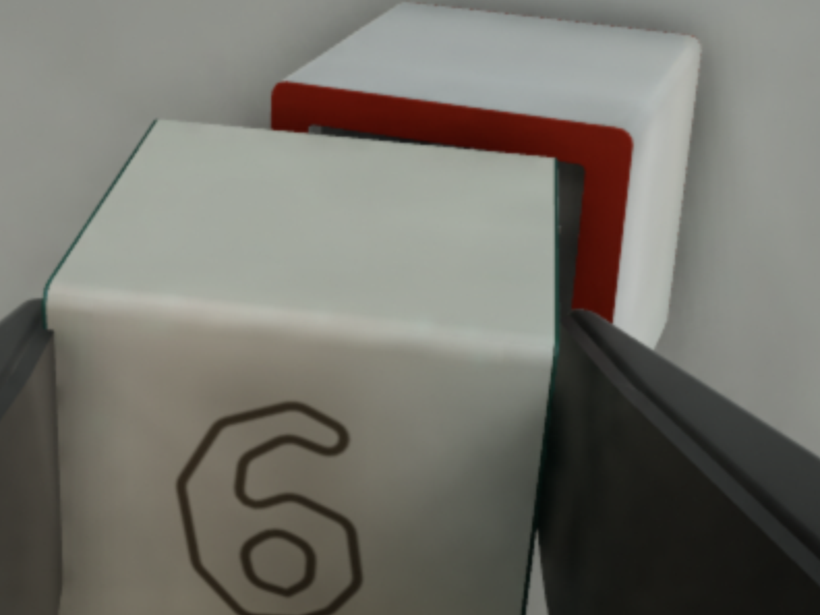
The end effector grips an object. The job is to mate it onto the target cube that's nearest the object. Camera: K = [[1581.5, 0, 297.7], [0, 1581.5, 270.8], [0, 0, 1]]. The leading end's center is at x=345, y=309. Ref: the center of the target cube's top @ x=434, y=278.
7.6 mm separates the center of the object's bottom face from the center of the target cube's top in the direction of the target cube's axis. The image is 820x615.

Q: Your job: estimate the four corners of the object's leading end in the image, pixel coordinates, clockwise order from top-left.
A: x=157, y=113, x=560, y=151, x=519, y=489, x=157, y=446

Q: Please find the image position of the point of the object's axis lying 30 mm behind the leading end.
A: x=285, y=529

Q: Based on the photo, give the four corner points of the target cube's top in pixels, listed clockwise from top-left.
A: x=268, y=78, x=636, y=129, x=597, y=476, x=263, y=403

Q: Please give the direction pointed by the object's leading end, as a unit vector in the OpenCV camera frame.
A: [0.15, -0.43, 0.89]

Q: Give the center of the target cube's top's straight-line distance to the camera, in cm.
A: 12.9 cm

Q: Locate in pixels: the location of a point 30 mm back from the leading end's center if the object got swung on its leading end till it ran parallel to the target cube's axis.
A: x=173, y=487

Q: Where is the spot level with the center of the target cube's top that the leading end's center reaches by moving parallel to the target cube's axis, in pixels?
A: x=378, y=274

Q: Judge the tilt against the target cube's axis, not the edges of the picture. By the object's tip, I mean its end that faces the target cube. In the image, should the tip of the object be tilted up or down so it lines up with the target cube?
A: down

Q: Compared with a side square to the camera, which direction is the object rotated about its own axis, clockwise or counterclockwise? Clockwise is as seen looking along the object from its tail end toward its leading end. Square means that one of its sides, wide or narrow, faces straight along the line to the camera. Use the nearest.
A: Counterclockwise

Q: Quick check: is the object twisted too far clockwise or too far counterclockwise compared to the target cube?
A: clockwise

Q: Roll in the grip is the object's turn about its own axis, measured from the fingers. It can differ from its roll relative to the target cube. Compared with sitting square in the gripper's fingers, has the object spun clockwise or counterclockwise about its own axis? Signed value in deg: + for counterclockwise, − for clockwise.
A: 0
